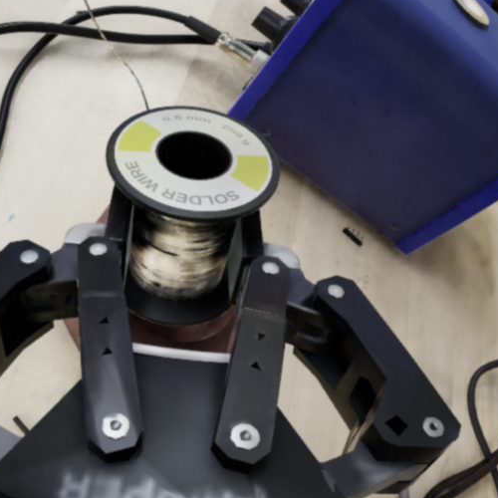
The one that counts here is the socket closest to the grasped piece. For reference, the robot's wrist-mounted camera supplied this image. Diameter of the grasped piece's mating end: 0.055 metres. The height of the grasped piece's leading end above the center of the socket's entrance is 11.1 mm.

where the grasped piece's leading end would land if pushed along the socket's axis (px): (165, 276)
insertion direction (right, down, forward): [-0.40, 0.42, 0.82]
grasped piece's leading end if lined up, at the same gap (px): (189, 264)
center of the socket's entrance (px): (179, 273)
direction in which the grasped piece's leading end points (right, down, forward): [-0.15, 0.68, 0.71]
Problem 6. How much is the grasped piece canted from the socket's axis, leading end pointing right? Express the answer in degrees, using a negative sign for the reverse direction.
14
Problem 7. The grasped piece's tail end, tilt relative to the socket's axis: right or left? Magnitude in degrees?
left, 14°
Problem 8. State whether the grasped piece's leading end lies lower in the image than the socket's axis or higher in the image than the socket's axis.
lower
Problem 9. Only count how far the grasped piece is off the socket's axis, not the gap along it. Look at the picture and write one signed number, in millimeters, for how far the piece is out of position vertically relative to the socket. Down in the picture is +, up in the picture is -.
+1.9 mm
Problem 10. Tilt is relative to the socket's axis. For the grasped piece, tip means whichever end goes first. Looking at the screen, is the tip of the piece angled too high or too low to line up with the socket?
Too low
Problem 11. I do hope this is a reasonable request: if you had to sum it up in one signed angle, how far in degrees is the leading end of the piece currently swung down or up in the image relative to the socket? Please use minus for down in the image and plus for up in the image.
-17°
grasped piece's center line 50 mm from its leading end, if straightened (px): (232, 207)
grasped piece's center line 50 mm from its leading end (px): (192, 165)
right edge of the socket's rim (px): (242, 283)
